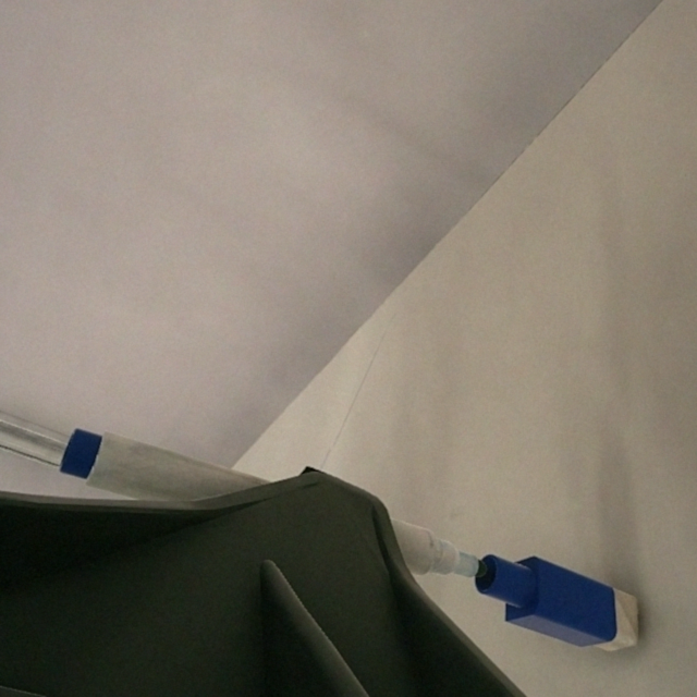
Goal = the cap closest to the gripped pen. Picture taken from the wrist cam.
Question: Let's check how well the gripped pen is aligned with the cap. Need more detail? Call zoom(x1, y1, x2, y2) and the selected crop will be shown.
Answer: zoom(360, 470, 560, 670)
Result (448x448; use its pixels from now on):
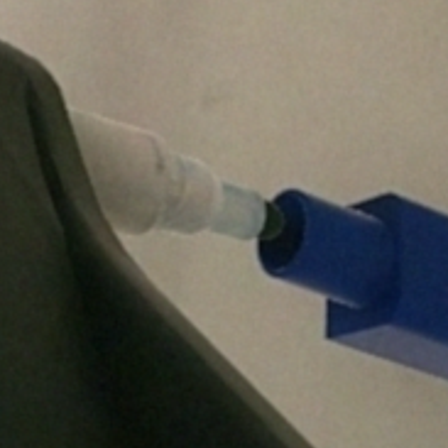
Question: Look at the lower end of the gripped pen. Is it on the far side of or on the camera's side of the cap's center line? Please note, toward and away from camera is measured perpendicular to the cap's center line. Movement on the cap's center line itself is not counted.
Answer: camera's side
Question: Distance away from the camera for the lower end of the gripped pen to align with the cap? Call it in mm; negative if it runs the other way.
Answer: 8.1
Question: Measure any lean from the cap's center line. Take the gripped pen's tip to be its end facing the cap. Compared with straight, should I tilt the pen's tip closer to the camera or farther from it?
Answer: Closer to the camera.
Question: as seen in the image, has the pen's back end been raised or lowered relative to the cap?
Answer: it's been lowered.
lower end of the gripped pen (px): (279, 223)
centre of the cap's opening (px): (281, 231)
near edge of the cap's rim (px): (302, 239)
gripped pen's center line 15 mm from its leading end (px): (148, 185)
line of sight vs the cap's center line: 56.0°
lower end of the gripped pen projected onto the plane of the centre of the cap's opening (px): (330, 242)
